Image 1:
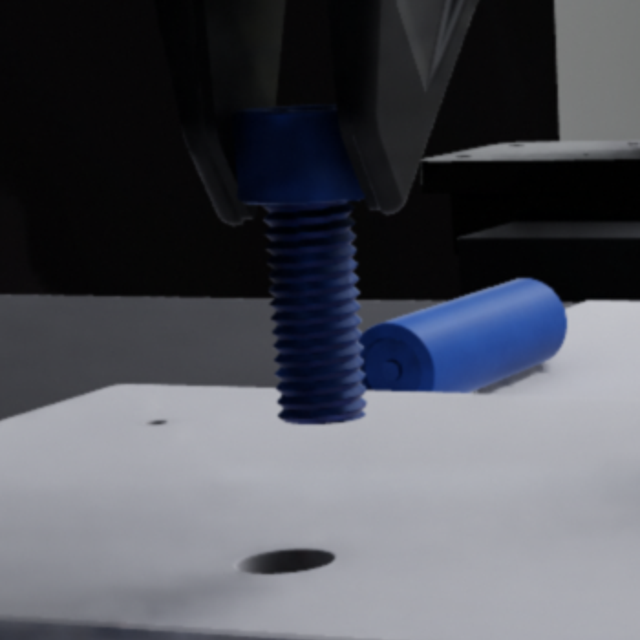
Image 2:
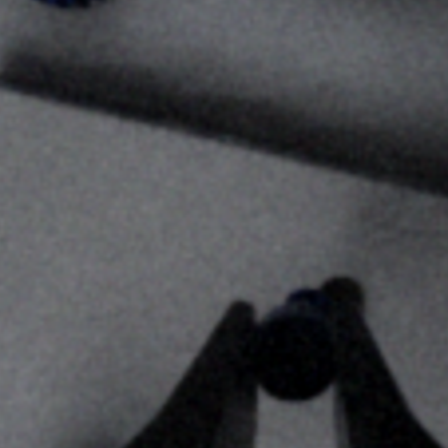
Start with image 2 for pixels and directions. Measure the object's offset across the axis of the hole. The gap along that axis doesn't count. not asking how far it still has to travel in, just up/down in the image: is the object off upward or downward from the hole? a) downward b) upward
b
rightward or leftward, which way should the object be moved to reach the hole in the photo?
rightward
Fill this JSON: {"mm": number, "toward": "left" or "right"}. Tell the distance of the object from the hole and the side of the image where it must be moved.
{"mm": 5.2, "toward": "right"}
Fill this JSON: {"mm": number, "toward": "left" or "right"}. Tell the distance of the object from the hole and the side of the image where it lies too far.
{"mm": 5.2, "toward": "left"}
